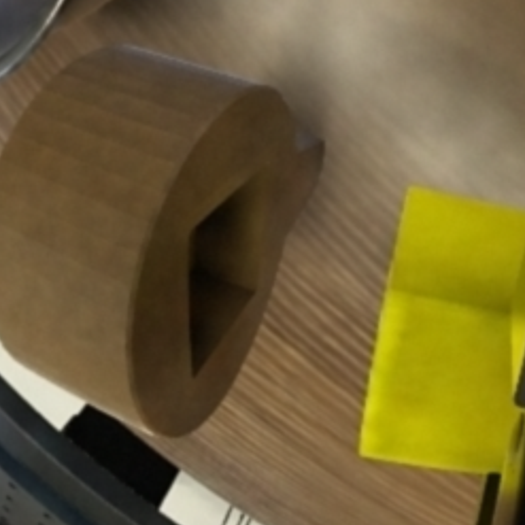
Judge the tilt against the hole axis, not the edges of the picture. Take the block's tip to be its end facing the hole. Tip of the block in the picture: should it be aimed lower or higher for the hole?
higher
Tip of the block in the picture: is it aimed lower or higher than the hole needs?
lower
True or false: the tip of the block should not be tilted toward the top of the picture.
False
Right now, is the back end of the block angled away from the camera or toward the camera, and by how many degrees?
Away from the camera, 5 degrees
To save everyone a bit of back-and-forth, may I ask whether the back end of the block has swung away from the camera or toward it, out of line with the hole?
Away
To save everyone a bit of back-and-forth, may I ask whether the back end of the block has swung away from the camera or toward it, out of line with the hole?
Away
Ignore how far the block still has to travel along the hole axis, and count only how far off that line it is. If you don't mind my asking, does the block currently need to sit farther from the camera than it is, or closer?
farther
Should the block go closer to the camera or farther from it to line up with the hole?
Farther
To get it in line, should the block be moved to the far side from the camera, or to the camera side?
To the far side from the camera, 18.4 mm.
